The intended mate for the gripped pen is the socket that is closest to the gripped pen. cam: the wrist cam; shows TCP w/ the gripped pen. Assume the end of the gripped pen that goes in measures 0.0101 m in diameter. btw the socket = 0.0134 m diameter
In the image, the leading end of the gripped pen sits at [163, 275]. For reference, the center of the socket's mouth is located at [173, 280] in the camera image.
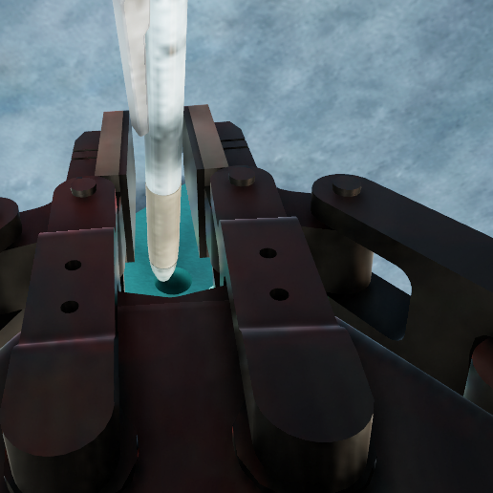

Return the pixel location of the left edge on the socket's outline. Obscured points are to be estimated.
[153, 281]
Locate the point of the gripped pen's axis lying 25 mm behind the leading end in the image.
[163, 237]
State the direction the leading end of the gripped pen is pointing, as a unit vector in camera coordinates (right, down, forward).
[0.04, 0.65, 0.76]
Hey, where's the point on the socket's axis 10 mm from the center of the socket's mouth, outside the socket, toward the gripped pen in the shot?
[171, 259]
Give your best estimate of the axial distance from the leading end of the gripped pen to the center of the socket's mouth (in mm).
1.8
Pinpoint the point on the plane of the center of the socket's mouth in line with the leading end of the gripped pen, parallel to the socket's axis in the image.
[163, 279]
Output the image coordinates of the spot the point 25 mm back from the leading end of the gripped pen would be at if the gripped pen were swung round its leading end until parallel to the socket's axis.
[159, 221]
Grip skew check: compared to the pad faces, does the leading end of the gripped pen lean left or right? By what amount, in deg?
1.9° left
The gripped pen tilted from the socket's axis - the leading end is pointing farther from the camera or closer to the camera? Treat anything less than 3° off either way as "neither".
farther
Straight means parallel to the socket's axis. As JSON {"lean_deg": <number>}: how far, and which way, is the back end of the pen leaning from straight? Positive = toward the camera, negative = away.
{"lean_deg": 16.5}
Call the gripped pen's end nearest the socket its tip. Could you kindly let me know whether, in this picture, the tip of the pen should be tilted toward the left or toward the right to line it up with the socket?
The tip should be tilted toward the right.
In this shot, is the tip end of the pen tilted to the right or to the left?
It's tilted to the left.
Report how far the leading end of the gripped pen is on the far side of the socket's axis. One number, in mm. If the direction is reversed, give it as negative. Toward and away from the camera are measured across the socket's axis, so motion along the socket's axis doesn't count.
0.6
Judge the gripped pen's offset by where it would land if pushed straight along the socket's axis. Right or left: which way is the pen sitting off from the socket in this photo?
left
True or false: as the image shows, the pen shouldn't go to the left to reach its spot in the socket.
True
